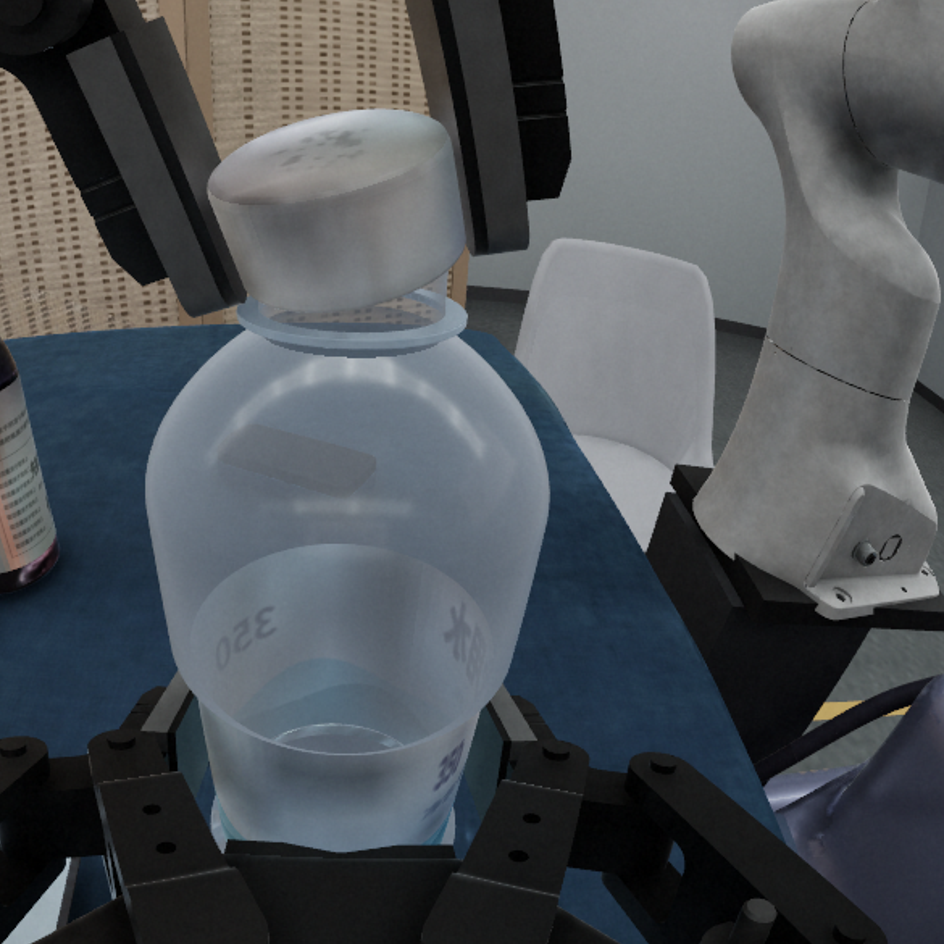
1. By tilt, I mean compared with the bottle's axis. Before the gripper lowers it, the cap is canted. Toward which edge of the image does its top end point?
Left
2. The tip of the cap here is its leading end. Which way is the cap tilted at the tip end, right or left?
Right
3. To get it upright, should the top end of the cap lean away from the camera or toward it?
away
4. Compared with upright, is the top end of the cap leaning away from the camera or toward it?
toward
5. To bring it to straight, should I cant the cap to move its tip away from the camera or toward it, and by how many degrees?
Tip toward the camera, 18.5°
